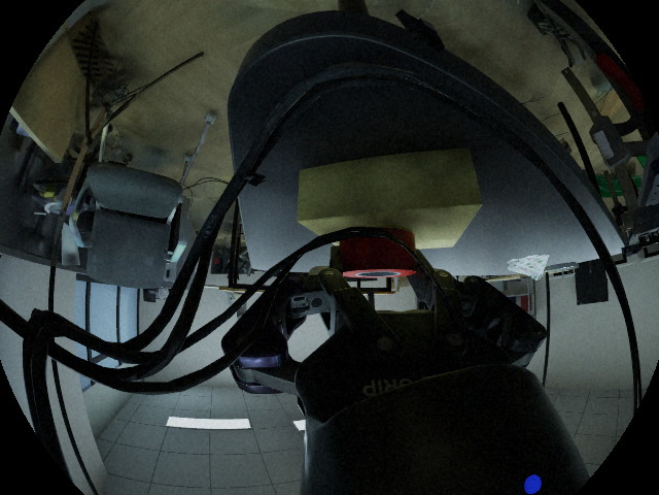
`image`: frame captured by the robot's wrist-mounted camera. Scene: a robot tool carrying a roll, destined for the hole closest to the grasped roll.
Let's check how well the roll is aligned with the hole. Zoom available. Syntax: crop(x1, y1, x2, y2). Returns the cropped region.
crop(260, 150, 430, 320)
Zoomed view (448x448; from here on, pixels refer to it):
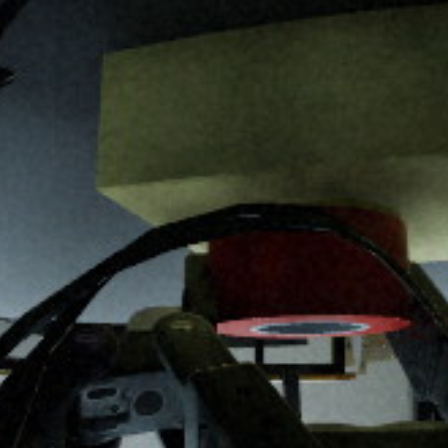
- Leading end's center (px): [307, 234]
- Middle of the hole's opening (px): [302, 226]
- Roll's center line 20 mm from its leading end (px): [309, 311]
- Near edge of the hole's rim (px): [300, 197]
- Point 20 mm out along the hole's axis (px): [305, 302]
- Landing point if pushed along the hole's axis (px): [306, 223]

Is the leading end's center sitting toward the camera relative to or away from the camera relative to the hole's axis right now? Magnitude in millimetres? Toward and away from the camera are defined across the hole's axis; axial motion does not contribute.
Hard to tell from this view: probably between 5 mm toward and 7 mm away. A closer look or another angle would help.

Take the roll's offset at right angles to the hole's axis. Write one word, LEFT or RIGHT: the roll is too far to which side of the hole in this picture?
RIGHT

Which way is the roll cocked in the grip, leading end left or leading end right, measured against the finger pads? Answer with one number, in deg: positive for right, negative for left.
-1

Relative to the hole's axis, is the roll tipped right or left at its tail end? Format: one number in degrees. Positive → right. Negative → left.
0
